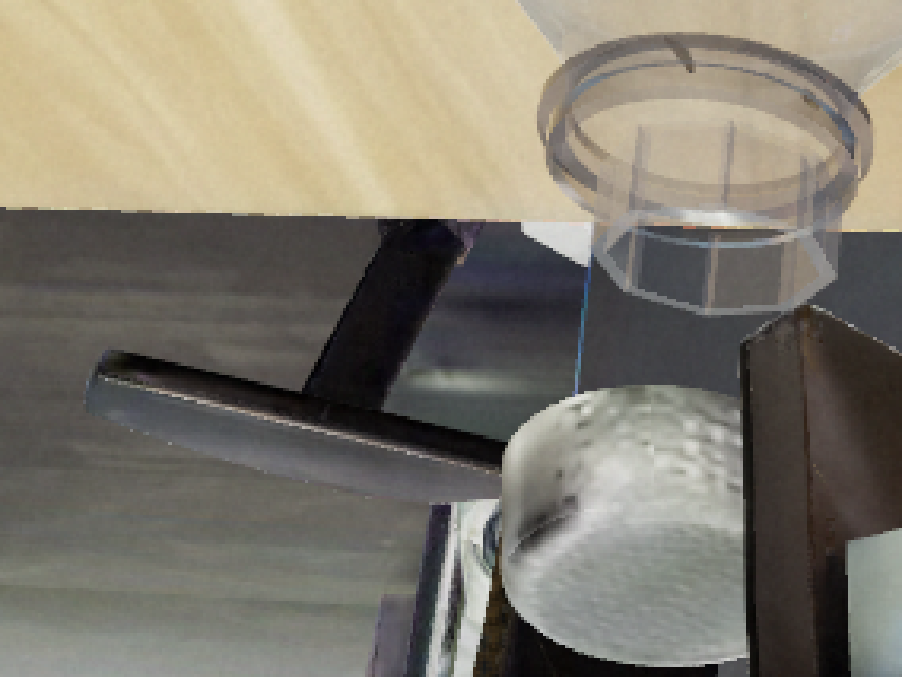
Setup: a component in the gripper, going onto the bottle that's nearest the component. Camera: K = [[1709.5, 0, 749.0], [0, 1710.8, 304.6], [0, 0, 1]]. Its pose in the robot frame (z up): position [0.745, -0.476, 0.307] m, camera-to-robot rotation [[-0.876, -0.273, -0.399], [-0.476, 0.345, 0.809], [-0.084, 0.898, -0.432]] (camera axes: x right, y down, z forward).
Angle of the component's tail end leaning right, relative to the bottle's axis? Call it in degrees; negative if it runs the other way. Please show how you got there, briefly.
Leading end at (659, 477)
10 mm back along its center line: (657, 580)
If it were straight, that would be at (646, 593)
The difference has a component of 9.4 px right
At about 12.35 px/mm, that's 9.4 / 12.35 = 0.8 mm
Its tail end leans asin(0.8 / 10) = 5° that way, so its leading end points left
Answer: 5
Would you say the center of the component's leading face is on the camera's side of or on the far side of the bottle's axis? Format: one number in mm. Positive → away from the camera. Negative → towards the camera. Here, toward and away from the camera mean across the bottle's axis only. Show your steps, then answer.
Leading end at (659, 477), bottle at (714, 262)
Gap along the axis ≈ 17.9 mm
Pushed straight on, it lands at (681, 287)
Its miss has a component of 28.4 px away from the camera
Scale that way ≈ 5.1 px/mm
Offset = 28.4 / 5.1 = 5.6 mm
Answer: 5.6
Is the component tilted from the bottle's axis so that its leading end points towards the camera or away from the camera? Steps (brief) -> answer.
If it were straight, the component would be seen about 70° from end-on
It's seen about 56° from end-on
Its tail end leans 70 - 56 = 14° towards the camera, so its leading end points away from the camera
Answer: away
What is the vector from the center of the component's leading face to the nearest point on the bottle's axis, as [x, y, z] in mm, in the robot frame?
[-0.1, -6.1, 0.0]
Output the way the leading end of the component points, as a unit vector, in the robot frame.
[-0.04, 0.26, -0.96]
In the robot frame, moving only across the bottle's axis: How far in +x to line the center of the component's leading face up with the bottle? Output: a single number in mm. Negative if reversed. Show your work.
Move right ≈ 2.6 mm, along [-0.91, -0.41, 0.00]
Move away from the camera ≈ -5.6 mm, along [-0.41, 0.91, 0.00]
x: 2.6 × -0.91 + -5.6 × -0.41 = -0.1 mm
Answer: -0.1
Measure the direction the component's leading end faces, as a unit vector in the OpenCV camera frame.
[-0.01, -0.77, 0.64]
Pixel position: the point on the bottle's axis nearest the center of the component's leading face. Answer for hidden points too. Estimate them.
(693, 458)
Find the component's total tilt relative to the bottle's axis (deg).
15
